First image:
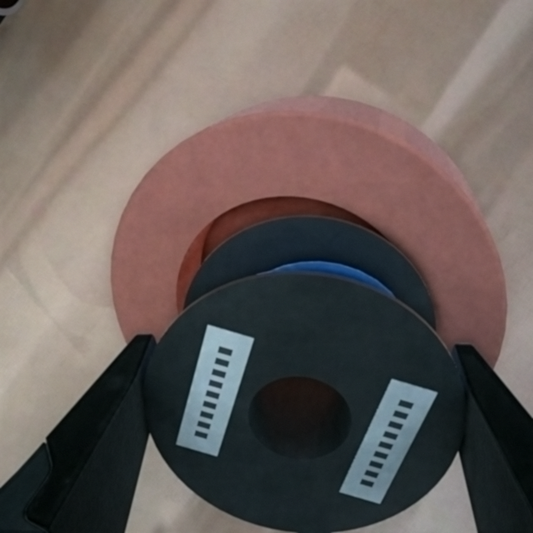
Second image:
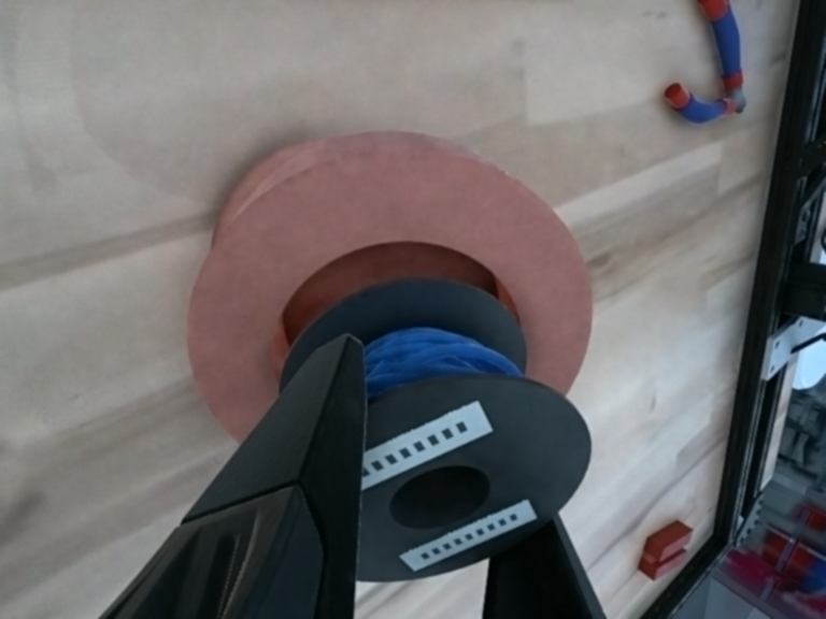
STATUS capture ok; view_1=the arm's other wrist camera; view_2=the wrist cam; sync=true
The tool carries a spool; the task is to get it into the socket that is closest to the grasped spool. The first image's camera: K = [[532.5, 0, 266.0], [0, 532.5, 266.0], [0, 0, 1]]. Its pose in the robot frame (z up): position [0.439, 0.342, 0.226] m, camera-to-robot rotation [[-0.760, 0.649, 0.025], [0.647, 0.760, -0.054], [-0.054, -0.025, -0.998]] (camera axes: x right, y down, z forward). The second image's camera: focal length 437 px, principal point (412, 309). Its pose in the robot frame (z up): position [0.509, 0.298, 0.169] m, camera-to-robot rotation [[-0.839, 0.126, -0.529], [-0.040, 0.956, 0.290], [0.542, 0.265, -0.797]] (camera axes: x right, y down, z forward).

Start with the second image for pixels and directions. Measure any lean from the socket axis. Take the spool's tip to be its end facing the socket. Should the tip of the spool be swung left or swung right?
It should be swung right.
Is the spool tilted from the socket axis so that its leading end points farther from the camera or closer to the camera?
closer
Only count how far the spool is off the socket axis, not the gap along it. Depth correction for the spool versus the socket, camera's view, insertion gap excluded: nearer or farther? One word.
nearer
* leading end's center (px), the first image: (305, 333)
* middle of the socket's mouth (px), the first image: (292, 315)
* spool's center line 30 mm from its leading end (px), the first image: (300, 400)
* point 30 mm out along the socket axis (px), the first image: (269, 375)
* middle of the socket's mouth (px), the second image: (401, 358)
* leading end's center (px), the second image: (408, 384)
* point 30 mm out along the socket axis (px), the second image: (415, 433)
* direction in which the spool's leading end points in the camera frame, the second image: [-0.21, -0.55, 0.81]
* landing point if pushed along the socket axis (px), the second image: (405, 373)
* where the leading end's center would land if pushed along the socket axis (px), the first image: (308, 324)
